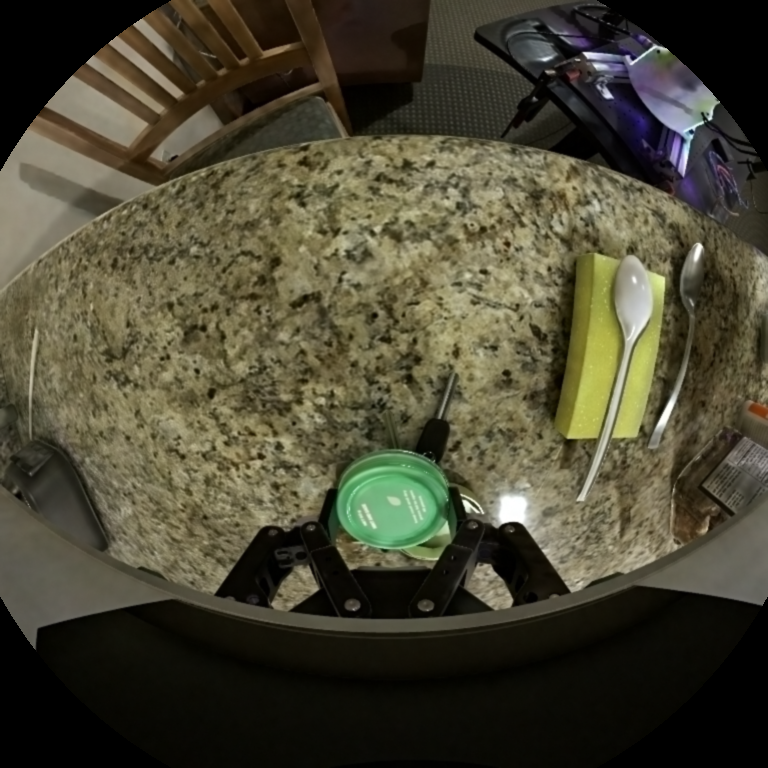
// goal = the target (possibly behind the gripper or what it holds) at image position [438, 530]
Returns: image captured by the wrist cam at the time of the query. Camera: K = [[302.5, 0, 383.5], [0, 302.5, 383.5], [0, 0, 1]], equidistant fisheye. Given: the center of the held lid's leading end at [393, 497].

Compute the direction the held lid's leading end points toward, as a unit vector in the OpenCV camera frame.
[0.03, -0.29, 0.96]

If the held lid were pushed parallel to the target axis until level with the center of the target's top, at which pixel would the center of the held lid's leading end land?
[393, 496]

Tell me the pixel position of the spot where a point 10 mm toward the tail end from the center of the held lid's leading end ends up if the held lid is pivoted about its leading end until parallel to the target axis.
[392, 507]

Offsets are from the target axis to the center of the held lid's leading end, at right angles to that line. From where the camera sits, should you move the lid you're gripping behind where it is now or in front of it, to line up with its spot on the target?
Behind

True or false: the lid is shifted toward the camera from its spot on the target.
True

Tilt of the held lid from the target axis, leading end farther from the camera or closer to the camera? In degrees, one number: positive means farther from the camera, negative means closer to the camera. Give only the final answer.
-1

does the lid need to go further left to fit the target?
no

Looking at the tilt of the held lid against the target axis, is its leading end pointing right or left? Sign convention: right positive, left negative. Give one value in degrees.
-1

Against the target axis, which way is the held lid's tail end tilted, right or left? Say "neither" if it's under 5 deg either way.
neither

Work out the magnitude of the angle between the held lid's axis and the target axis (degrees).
1 deg
